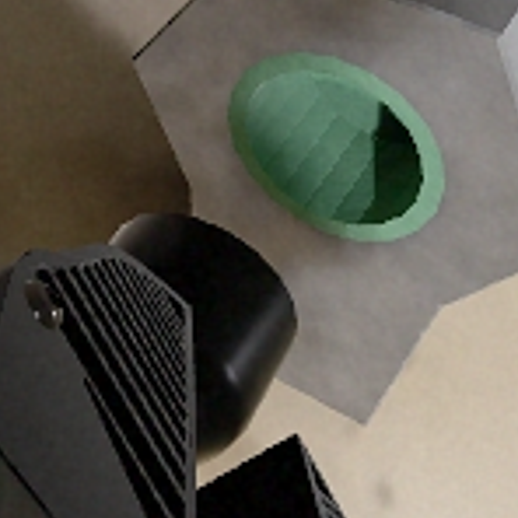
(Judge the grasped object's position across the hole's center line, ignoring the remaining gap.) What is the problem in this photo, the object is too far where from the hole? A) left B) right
A
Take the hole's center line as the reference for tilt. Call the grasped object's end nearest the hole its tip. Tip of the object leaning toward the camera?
No
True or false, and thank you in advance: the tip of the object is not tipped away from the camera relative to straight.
False
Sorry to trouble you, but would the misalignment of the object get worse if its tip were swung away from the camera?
Yes
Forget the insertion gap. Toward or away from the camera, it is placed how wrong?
Too far away from the camera
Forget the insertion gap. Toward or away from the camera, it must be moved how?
Toward the camera
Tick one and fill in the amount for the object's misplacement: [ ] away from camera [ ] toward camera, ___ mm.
Away from camera, 2.3 mm
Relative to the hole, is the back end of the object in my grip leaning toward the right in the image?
Yes
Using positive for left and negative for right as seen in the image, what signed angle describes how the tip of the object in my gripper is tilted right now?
3°
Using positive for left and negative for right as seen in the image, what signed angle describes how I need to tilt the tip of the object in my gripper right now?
-3°
